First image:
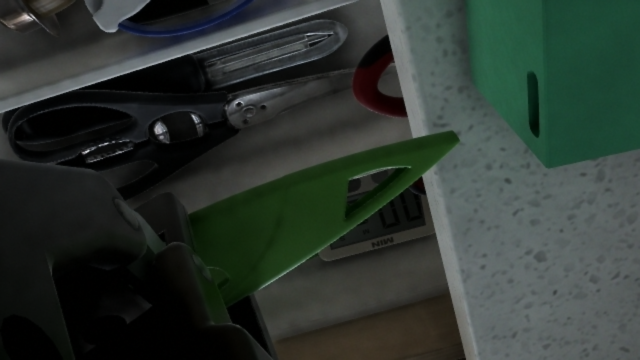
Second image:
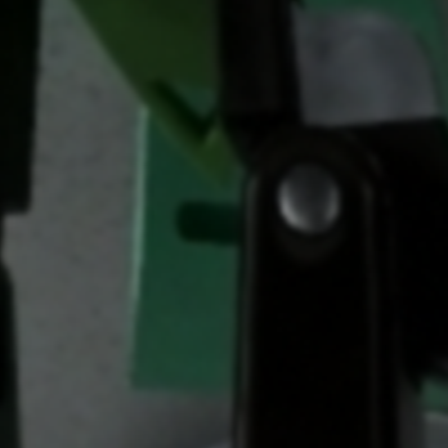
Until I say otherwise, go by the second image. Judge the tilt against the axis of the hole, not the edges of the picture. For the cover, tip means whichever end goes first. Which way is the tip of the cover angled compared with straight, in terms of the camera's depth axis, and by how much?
Away from the camera, 6°
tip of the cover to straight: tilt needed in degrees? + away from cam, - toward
-6°
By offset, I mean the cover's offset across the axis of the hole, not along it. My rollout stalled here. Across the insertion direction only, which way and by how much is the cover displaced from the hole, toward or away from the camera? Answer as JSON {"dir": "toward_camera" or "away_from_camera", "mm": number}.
{"dir": "toward_camera", "mm": 3.6}
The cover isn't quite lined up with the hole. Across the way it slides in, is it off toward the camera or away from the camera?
toward
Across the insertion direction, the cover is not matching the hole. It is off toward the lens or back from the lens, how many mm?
Toward the lens, 3.6 mm.
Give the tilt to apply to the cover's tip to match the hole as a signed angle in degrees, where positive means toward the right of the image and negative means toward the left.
-13°
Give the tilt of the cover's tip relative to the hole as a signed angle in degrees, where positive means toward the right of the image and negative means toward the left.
+13°
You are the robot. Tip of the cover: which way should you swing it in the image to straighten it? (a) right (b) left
b
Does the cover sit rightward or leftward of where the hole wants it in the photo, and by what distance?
Leftward, 1.3 mm
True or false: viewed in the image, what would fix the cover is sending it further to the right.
True
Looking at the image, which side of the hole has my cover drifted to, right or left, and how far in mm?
Left, 1.3 mm
